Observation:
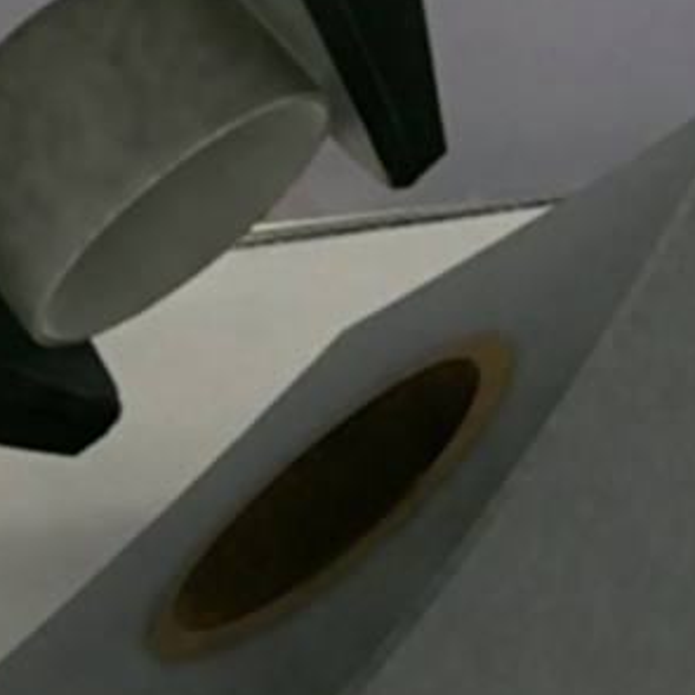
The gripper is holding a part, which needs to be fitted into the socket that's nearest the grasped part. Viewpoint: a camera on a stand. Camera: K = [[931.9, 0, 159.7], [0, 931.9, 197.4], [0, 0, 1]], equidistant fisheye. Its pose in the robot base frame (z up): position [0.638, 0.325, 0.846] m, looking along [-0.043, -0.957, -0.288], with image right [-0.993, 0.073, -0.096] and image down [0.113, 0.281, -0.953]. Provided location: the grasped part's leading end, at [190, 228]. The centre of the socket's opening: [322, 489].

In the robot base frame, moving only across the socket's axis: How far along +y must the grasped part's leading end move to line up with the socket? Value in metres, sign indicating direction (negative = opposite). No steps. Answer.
-0.0026
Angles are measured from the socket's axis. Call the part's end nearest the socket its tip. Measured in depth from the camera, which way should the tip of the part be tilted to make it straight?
Away from the camera
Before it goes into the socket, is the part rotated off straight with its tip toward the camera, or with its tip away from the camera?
It's rotated with its tip toward the camera.
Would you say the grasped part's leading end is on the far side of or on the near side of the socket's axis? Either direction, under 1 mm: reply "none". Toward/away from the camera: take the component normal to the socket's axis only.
near side
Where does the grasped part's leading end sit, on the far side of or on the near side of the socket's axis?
near side
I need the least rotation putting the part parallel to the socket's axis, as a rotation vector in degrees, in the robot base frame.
[-10, 0, 8]
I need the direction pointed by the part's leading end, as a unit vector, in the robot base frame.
[-0.50, 0.55, -0.67]
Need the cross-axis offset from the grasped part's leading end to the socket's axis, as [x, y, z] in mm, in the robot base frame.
[4.7, -2.6, -4.7]
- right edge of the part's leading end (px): [337, 109]
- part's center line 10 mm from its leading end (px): [116, 137]
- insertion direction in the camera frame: [0.65, 0.75, -0.10]
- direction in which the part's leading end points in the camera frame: [0.60, 0.74, -0.31]
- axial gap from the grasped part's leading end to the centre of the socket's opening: 0.0238 m
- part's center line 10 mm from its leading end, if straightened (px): [108, 133]
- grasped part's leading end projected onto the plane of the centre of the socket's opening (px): [385, 450]
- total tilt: 13°
